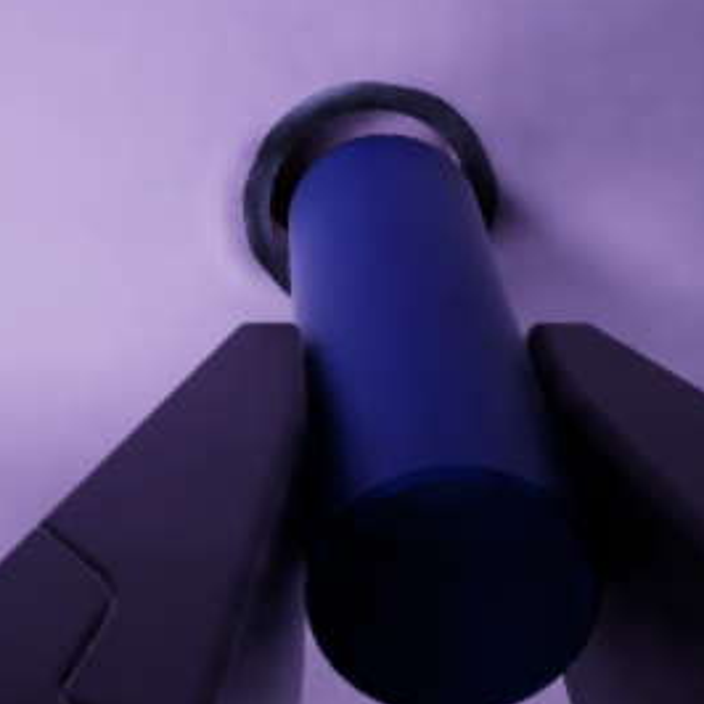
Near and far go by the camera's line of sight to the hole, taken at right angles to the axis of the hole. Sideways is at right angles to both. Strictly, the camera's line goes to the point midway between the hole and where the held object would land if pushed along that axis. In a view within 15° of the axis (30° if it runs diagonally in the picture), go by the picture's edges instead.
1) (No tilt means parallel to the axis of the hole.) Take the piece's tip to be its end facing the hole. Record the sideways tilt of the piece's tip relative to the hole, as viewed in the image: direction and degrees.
Right, 5°
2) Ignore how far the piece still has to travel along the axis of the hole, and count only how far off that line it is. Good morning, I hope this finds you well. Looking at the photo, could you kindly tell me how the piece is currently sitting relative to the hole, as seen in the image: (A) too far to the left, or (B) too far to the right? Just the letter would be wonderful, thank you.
B
